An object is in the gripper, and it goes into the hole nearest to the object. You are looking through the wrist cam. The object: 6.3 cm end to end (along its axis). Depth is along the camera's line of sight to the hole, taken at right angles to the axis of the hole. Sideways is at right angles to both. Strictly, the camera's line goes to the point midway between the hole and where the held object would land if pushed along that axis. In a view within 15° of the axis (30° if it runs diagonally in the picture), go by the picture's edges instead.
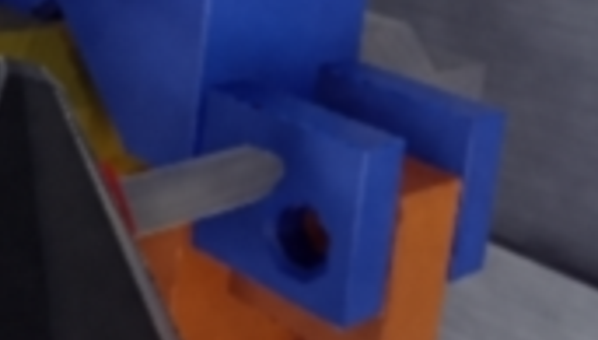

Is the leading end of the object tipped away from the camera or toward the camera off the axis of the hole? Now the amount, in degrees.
3° away

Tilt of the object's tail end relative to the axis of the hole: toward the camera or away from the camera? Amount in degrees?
3° toward
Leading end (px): x=276, y=165
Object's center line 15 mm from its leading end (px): x=196, y=188
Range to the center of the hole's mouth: 15.3 cm
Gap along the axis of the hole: 1.1 mm
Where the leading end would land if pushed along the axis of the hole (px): x=281, y=164
